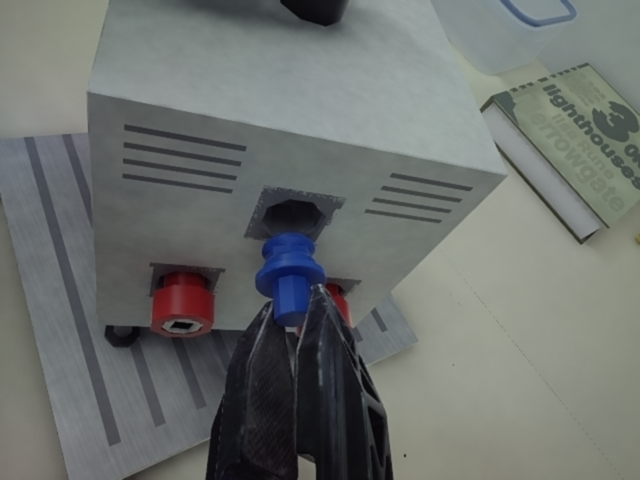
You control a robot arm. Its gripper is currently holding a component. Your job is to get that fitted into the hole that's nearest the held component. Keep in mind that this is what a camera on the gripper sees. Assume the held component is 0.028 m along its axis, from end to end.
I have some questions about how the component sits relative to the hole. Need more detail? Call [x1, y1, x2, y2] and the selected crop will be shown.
[210, 190, 400, 380]
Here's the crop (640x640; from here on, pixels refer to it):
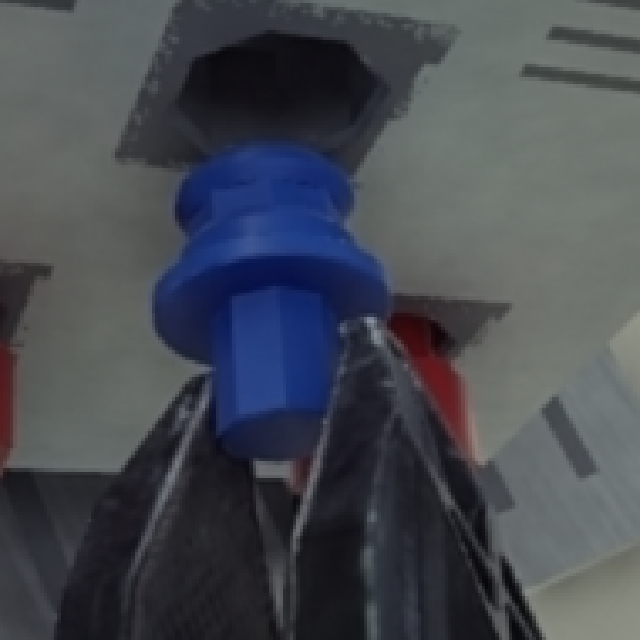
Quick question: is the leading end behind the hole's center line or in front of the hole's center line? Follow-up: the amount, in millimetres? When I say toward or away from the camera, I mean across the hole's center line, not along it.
behind, 8.9 mm
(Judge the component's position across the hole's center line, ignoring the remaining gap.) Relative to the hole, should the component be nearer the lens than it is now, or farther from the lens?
Nearer
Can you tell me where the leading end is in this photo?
(263, 183)
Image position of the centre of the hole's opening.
(276, 99)
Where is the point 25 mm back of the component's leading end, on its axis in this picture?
(280, 407)
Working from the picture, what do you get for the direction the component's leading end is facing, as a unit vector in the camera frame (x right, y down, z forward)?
[-0.10, -0.82, 0.56]
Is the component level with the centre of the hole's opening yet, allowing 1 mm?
no
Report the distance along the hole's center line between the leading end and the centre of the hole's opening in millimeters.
3.9 mm
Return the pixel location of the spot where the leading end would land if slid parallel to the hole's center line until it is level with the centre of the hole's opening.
(260, 151)
